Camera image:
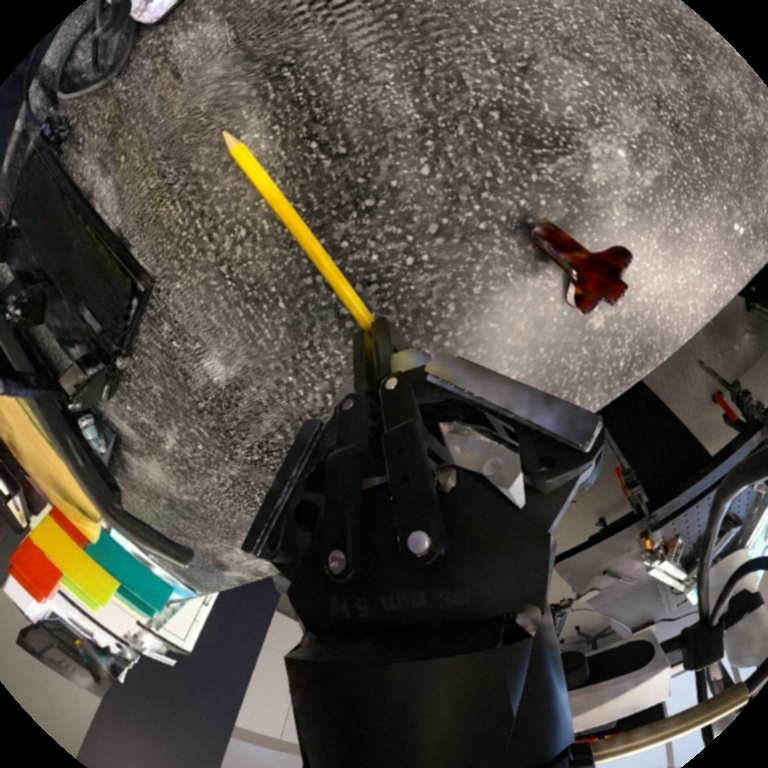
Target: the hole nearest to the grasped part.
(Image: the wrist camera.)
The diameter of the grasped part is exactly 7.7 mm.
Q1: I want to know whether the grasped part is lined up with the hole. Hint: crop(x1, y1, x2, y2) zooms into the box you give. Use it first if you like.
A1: crop(410, 370, 510, 470)
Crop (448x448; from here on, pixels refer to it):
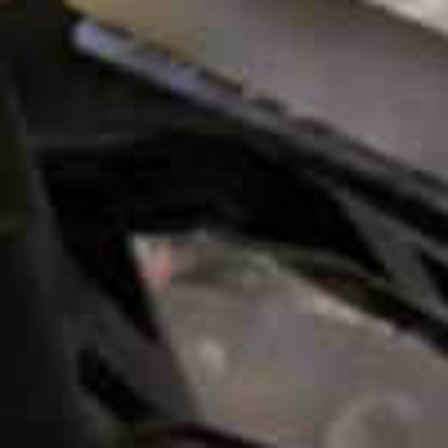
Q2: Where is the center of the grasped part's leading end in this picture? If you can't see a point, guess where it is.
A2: [155, 272]
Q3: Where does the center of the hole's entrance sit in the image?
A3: [185, 373]
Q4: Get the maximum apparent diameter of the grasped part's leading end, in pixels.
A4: 53 px
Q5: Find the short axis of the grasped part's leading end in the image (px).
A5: 34 px
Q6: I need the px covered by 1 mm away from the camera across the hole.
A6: 4.3
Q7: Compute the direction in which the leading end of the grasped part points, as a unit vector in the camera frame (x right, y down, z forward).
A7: [0.54, 0.70, 0.47]
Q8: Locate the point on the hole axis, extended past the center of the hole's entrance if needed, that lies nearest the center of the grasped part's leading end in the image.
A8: [133, 301]
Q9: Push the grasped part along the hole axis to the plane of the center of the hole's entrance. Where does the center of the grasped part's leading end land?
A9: [206, 344]
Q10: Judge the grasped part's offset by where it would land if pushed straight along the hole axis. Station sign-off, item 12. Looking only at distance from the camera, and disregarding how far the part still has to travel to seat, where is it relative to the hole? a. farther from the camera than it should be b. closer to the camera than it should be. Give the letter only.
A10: a
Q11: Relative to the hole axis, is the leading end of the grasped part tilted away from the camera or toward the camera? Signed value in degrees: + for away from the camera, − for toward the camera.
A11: 9
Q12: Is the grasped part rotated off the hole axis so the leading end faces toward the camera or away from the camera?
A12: Away
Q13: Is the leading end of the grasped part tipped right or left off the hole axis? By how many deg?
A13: 0 degrees
